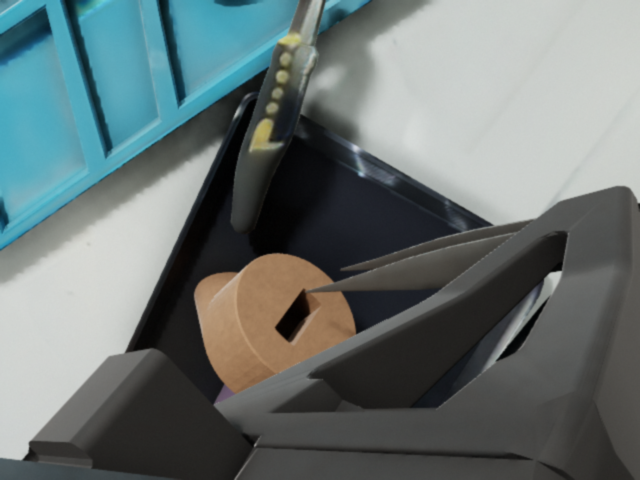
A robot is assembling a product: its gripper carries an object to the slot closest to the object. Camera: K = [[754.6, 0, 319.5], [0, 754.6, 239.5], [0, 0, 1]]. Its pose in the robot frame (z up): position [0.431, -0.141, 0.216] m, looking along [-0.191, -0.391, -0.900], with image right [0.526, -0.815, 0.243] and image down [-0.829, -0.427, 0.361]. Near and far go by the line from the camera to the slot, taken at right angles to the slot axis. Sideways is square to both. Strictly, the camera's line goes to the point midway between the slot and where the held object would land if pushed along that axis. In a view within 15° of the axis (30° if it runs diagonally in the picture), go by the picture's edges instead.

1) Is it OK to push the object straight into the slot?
No. Tilt the object's back end 17° up in the image and 15° away from the camera, pivoting on its leading end. Turn it 15° counterclockwise, as seen from its back end. Move the object 3 mm down in the image and 4 mm towards the camera. Then push it straight in.
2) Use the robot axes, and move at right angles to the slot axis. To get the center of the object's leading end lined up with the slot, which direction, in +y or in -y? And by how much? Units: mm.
0 mm
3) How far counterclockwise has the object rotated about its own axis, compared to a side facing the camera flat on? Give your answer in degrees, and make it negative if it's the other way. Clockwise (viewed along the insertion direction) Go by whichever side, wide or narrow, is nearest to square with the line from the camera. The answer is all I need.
19
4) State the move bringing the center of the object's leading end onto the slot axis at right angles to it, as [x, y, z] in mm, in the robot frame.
[-3.1, -0.3, 4.6]
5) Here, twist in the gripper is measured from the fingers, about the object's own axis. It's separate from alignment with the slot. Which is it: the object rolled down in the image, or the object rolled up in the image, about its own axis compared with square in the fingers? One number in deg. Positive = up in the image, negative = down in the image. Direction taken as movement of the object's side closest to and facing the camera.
16
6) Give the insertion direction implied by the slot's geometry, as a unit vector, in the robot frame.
[-0.83, -0.01, -0.56]
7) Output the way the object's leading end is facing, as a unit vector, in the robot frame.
[-0.57, 0.08, -0.82]
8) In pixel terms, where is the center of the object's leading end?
(323, 280)
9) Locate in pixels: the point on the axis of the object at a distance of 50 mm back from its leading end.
(454, 259)
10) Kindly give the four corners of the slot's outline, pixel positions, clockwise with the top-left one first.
(304, 287), (322, 304), (293, 346), (273, 328)
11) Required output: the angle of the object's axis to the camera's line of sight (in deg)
35°
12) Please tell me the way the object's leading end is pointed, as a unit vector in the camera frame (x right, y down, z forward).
[-0.57, 0.14, 0.81]
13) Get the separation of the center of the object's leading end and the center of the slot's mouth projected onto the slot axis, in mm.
12 mm
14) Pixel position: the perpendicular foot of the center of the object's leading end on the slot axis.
(322, 297)
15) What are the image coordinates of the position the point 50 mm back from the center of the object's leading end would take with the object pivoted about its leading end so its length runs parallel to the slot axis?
(447, 180)
